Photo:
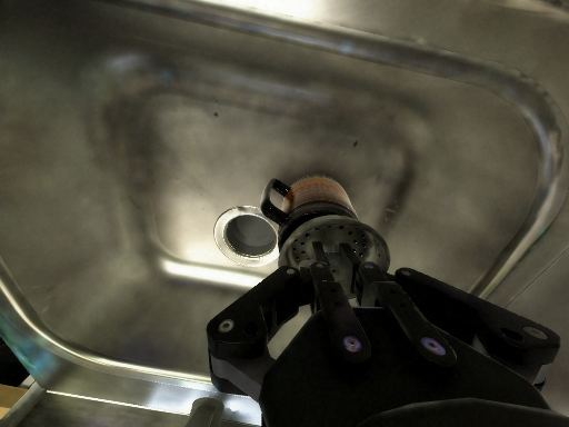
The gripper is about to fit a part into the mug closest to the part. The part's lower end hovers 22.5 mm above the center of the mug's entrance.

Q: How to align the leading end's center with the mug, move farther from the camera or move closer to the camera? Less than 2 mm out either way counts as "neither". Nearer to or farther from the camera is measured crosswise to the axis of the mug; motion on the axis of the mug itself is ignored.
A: Farther
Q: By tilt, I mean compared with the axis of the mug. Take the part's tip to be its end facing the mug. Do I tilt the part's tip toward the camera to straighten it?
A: No.
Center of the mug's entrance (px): (320, 249)
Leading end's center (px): (328, 246)
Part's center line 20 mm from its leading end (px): (332, 264)
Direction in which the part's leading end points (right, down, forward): [0.05, -0.52, 0.85]
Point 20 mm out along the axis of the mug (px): (322, 263)
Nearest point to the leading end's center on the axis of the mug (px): (323, 265)
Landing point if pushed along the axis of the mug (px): (325, 232)
